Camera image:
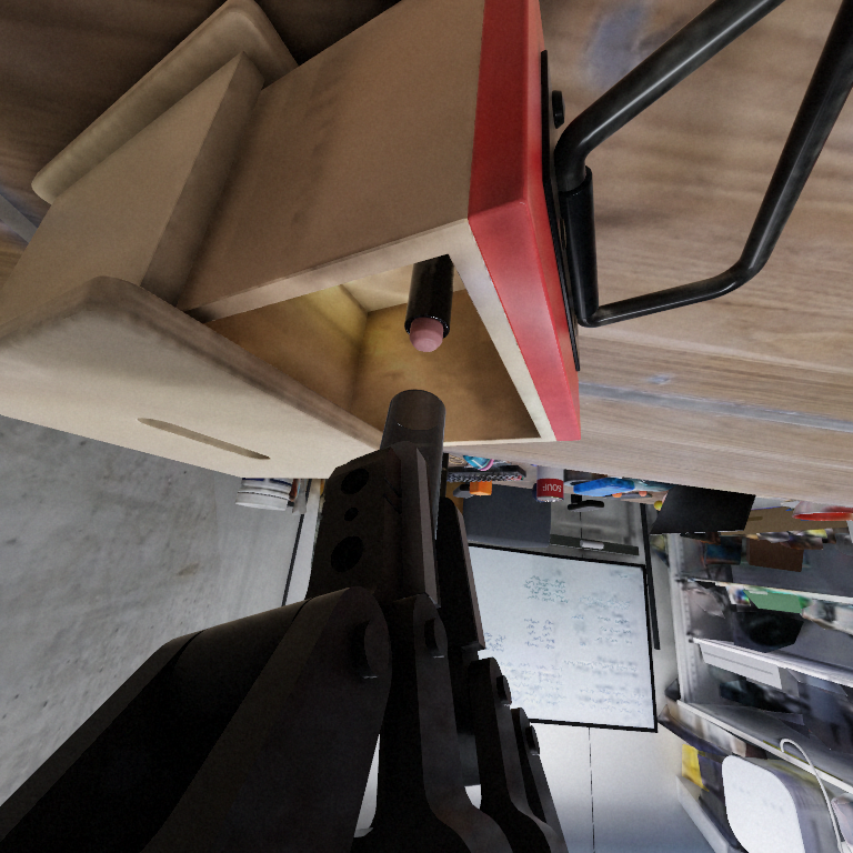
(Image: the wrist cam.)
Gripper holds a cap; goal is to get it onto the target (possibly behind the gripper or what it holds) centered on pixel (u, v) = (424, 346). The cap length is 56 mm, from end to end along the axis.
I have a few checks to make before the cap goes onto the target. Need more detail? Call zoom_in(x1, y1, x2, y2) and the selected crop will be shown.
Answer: zoom_in(300, 290, 490, 480)
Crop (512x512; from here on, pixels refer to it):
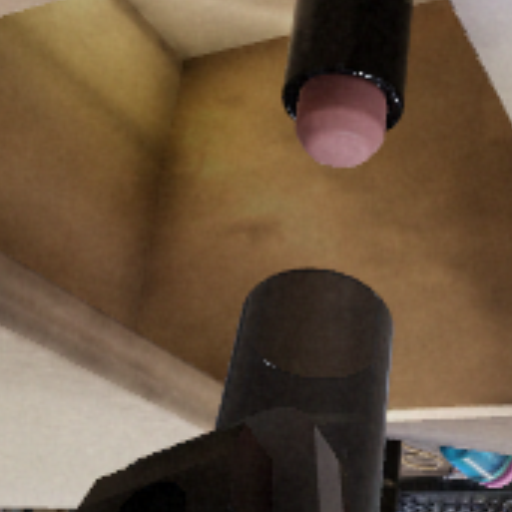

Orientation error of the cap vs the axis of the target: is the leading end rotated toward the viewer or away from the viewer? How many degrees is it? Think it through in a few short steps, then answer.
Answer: If it were straight, the cap would be seen about 69° from end-on
It's seen about 44° from end-on
Its rear end leans 69 - 44 = 25° toward the viewer, so its leading end points away from the viewer
=> Away, 25°
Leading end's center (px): (316, 326)
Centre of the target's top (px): (336, 152)
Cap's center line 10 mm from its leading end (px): (307, 387)
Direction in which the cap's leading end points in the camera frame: [0.09, -0.71, 0.69]
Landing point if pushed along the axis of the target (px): (337, 154)
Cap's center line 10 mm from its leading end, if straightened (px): (307, 405)
